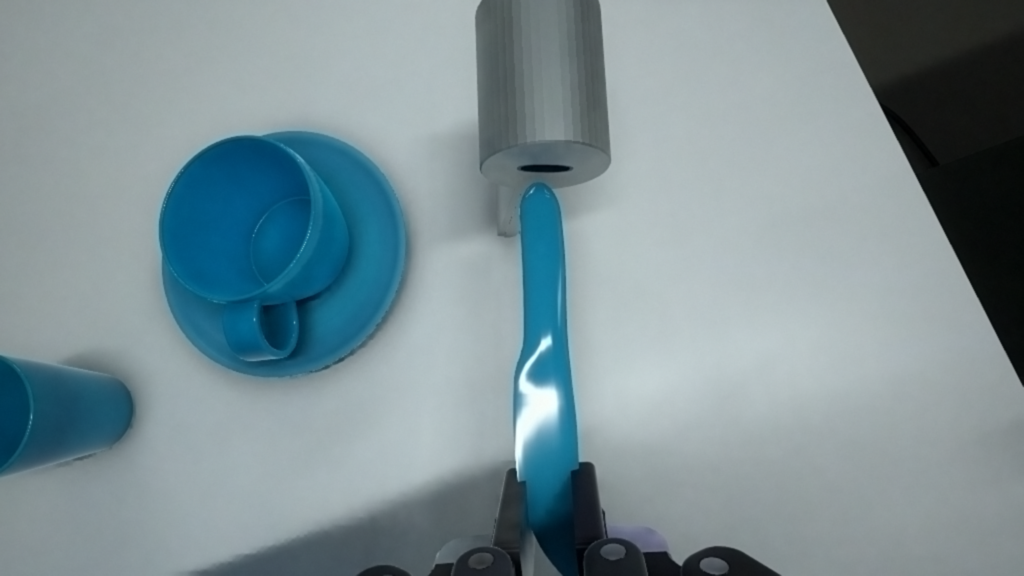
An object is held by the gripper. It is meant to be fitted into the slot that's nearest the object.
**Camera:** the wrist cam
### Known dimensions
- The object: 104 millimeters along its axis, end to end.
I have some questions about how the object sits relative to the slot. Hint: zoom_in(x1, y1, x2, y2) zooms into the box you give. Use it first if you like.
zoom_in(450, 150, 640, 340)
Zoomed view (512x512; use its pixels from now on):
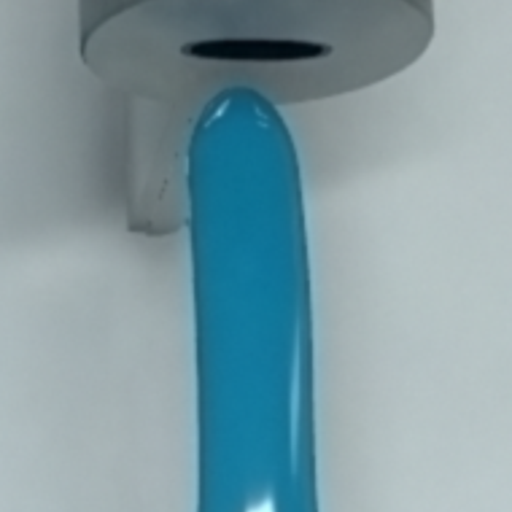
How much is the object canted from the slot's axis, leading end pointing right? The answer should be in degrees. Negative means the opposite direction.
0
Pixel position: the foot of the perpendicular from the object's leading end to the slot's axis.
(257, 73)
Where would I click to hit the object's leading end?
(238, 90)
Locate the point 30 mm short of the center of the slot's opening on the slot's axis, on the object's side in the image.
(271, 337)
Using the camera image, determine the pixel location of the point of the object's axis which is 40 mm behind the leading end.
(256, 467)
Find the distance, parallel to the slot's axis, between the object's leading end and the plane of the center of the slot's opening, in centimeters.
0.25 cm
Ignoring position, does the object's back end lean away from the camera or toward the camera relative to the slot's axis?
toward
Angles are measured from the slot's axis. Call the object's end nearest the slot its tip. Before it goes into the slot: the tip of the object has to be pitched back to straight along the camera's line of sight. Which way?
Toward the lens
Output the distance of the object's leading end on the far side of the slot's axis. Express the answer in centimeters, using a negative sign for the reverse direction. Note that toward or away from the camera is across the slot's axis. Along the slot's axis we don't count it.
+0.47
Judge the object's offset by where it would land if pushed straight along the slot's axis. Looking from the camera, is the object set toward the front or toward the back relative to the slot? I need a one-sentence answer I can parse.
It is set toward the back.
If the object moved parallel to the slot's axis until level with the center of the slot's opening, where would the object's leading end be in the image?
(237, 67)
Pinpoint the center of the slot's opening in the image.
(256, 50)
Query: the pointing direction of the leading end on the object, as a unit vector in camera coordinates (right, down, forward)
[-0.04, -0.98, 0.20]
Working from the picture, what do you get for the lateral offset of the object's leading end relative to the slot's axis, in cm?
0.52 cm
